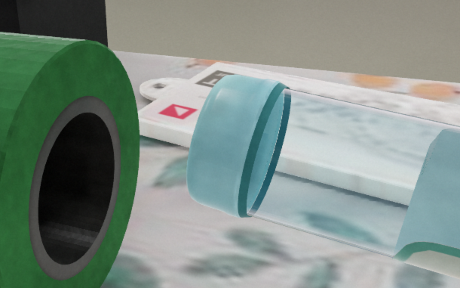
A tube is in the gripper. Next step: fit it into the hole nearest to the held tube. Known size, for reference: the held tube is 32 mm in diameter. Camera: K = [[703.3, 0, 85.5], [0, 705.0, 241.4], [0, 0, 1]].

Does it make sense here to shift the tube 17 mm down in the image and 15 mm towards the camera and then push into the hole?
No. Tilt the tube's rear end 5° up in the image and 4° towards the camera, pivoting on its leading end. Then make that move, and push it straight in.
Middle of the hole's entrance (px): (79, 189)
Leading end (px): (208, 137)
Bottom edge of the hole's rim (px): (66, 264)
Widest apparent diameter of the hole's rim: 155 px
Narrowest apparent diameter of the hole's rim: 71 px
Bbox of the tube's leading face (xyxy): [183, 74, 230, 199]
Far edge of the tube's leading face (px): (222, 142)
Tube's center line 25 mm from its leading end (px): (314, 164)
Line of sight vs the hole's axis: 62°
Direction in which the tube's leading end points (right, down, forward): [-0.88, -0.30, 0.37]
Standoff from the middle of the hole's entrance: 24 mm
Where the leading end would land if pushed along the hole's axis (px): (118, 124)
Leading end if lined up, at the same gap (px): (173, 208)
